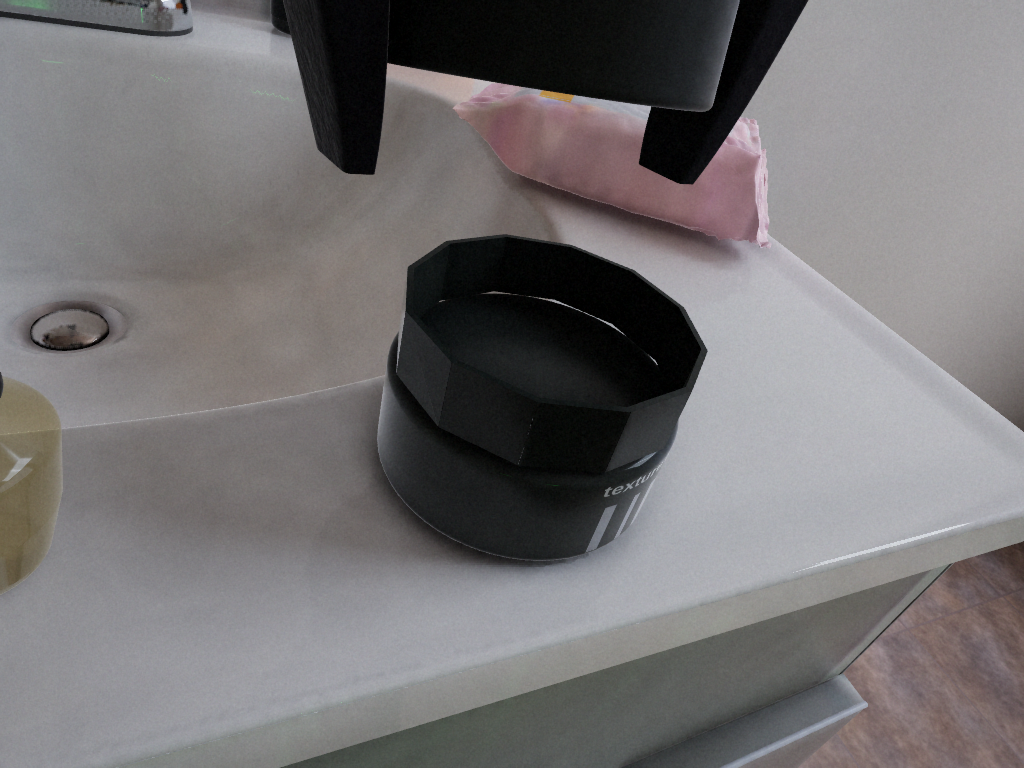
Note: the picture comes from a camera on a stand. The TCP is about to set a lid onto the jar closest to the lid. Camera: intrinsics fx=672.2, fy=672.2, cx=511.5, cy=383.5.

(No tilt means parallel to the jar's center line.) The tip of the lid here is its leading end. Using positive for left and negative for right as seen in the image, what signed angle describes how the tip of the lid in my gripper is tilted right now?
-6°

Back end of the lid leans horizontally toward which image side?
Left

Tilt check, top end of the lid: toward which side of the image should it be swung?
Right

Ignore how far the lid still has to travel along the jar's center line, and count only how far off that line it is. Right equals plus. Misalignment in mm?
-18 mm

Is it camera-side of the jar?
No.

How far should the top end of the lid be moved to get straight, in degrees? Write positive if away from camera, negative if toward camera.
-11°
